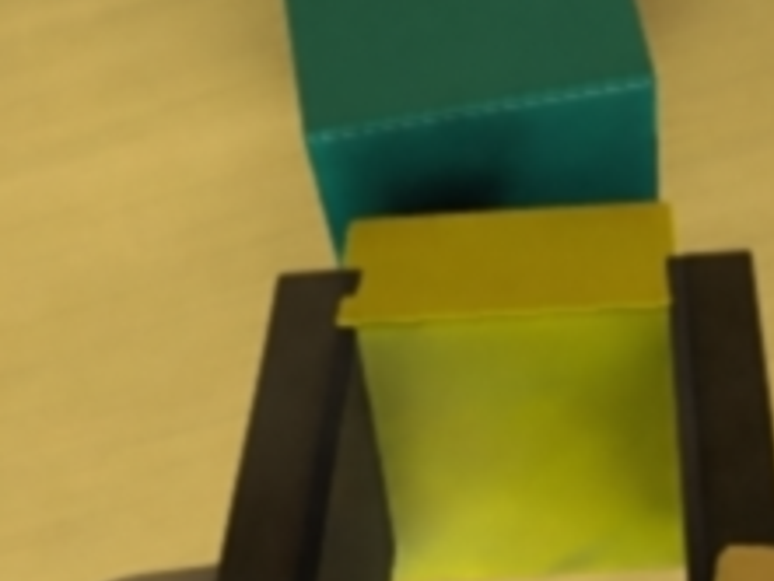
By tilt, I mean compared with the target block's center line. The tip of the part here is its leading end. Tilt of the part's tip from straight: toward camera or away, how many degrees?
Away, 23°
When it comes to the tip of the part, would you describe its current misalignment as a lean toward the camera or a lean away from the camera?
Away
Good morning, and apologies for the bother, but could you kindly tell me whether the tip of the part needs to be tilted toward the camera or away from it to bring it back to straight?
Toward
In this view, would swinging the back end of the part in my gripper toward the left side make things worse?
Yes
